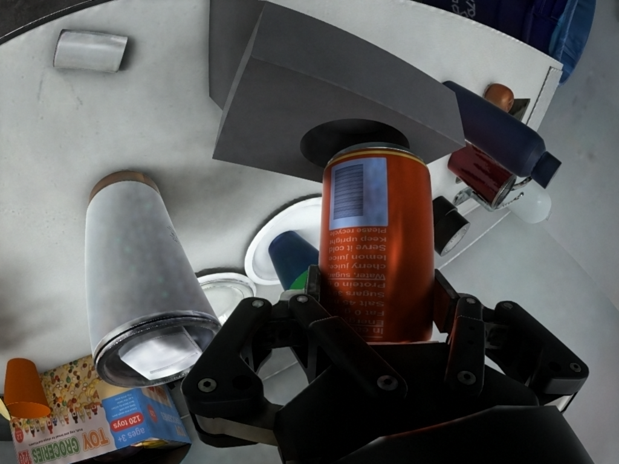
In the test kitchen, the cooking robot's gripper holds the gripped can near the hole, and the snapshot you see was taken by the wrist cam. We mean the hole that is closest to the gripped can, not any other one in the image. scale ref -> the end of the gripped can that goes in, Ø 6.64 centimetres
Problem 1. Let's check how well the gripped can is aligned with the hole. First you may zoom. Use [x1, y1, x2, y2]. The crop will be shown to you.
[170, 40, 530, 400]
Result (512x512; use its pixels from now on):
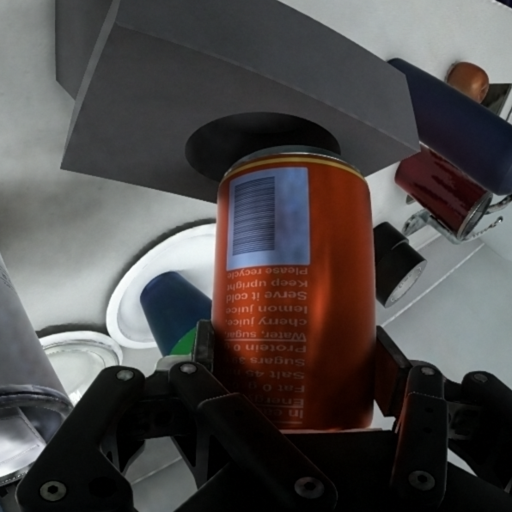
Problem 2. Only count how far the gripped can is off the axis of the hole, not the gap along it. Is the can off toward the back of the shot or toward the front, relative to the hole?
Toward the back
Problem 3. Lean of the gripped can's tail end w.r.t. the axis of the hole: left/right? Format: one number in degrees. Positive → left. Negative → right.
0
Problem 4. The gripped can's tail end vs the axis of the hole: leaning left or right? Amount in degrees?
0°
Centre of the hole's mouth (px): [262, 156]
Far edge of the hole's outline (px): [265, 189]
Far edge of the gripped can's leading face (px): [291, 197]
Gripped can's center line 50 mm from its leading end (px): [293, 285]
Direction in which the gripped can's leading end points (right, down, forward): [0.07, -0.98, 0.21]
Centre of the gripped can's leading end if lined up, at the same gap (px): [262, 166]
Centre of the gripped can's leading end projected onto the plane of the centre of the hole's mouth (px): [293, 164]
